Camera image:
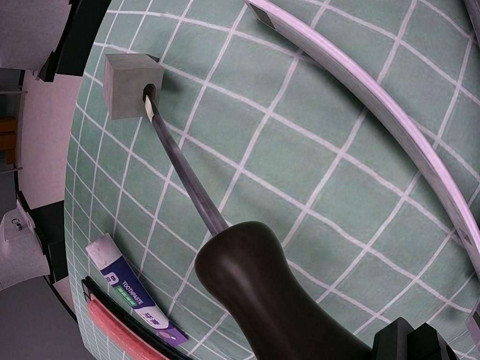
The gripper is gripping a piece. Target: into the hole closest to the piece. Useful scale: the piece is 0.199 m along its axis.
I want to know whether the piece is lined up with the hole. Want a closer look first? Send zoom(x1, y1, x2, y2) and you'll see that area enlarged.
zoom(90, 50, 190, 150)
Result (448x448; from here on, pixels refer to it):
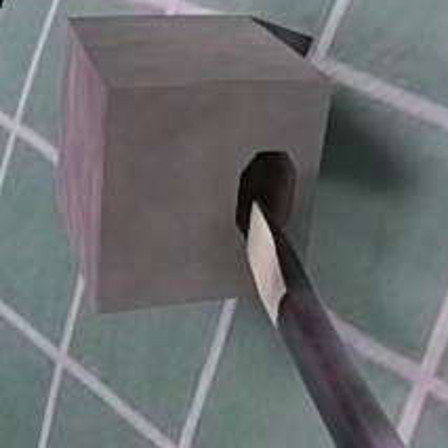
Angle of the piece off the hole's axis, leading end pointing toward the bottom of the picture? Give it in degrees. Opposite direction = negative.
3
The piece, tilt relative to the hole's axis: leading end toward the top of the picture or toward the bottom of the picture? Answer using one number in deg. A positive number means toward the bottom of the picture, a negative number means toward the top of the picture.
3
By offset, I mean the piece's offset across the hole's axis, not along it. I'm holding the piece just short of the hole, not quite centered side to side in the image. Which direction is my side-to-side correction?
Rightward.
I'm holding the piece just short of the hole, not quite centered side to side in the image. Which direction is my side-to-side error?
Leftward.
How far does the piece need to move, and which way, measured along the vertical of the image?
1.9 mm toward the top
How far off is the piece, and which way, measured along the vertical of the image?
1.9 mm toward the bottom
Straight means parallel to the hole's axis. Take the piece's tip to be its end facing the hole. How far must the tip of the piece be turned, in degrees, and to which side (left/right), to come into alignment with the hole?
5 degrees, left
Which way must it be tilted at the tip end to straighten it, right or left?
left
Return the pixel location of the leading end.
[252, 226]
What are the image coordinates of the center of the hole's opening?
[266, 196]
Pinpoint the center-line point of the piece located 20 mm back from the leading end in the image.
[285, 289]
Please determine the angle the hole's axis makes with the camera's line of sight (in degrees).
28
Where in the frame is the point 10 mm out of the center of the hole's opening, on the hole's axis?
[288, 224]
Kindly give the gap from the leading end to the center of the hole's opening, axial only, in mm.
2.9
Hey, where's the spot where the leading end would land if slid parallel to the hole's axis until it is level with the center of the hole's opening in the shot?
[246, 218]
